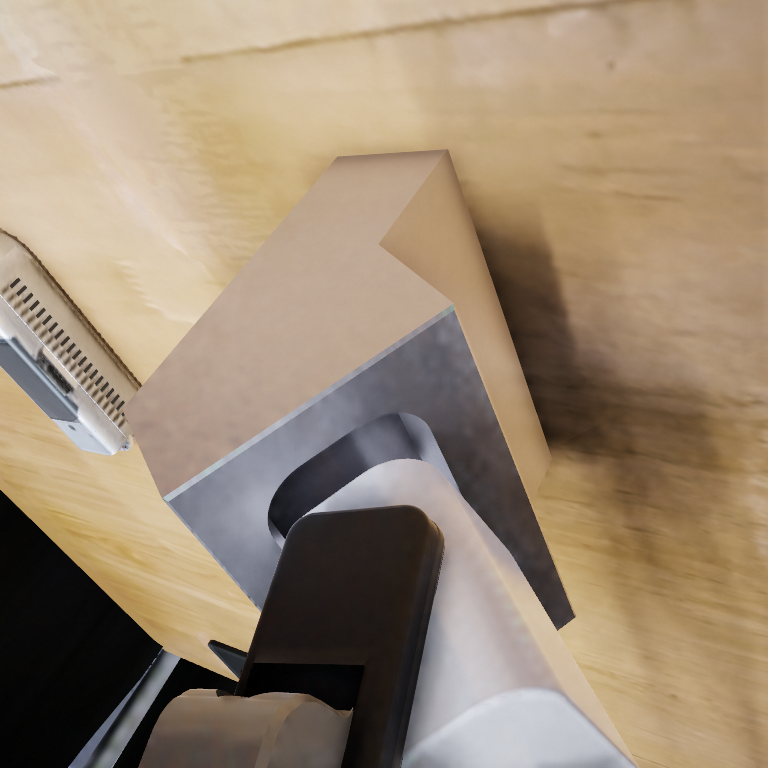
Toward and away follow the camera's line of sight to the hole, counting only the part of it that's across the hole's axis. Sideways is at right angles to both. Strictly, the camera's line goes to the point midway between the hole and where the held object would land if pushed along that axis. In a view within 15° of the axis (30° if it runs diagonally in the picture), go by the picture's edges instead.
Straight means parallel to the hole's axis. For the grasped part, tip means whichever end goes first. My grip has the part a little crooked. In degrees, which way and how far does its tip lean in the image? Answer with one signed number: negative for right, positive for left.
-10°
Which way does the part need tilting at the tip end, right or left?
Left
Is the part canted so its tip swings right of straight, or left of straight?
Right
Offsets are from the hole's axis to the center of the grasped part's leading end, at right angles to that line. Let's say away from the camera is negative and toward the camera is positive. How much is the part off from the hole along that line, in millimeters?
-4 mm
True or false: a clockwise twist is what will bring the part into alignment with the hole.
True
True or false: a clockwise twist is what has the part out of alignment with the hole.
False
